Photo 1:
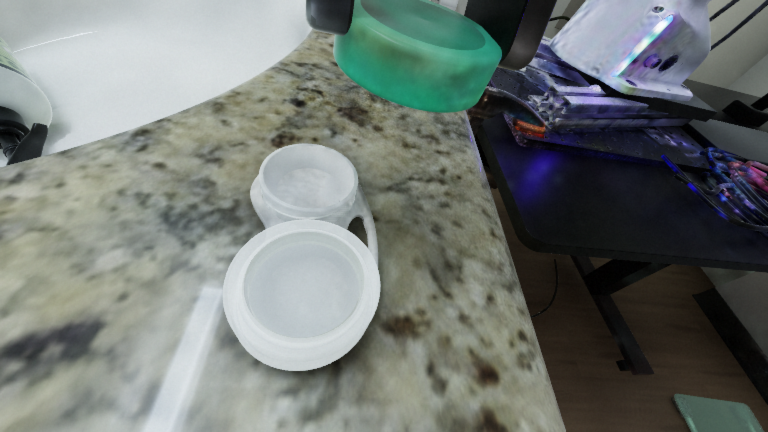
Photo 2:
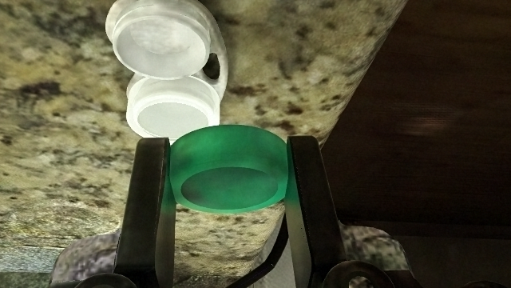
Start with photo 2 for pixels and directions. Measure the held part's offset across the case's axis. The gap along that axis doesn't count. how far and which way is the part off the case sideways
18.8 mm right

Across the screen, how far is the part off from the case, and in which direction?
18.8 mm to the right

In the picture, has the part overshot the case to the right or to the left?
It has overshot to the right.
